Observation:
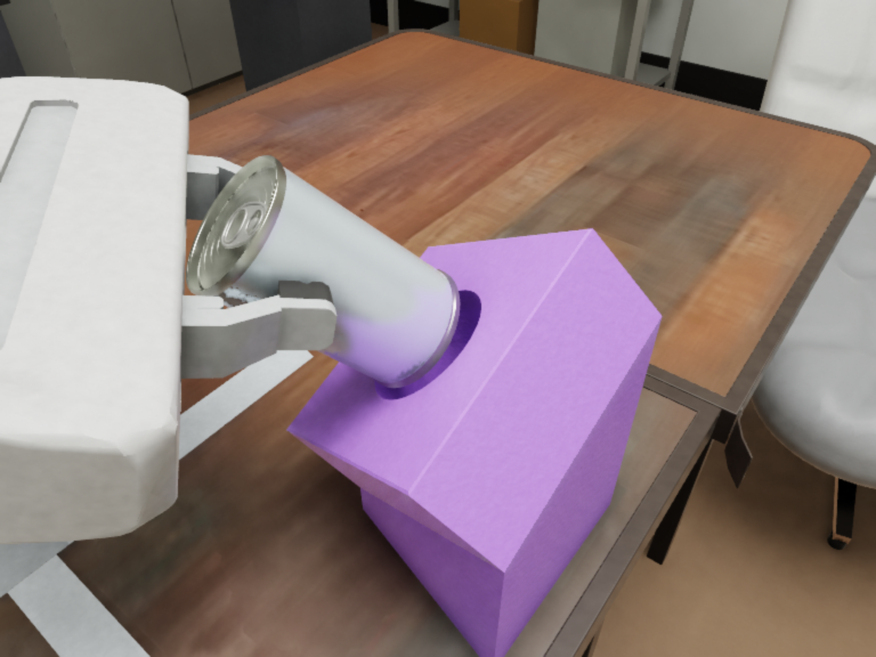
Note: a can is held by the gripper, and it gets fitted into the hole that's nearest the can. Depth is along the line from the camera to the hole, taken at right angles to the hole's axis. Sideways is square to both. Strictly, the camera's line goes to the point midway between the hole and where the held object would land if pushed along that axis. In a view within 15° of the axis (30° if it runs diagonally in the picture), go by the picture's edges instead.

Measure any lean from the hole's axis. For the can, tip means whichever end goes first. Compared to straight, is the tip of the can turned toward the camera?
No

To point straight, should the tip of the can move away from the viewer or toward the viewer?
toward

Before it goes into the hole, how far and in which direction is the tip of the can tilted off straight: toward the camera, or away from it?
13° away from the camera

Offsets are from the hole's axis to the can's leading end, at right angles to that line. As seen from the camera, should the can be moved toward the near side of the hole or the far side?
near

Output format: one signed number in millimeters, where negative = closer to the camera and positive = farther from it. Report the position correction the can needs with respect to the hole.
-2.6

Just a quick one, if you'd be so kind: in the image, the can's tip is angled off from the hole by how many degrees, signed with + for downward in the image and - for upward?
-11°
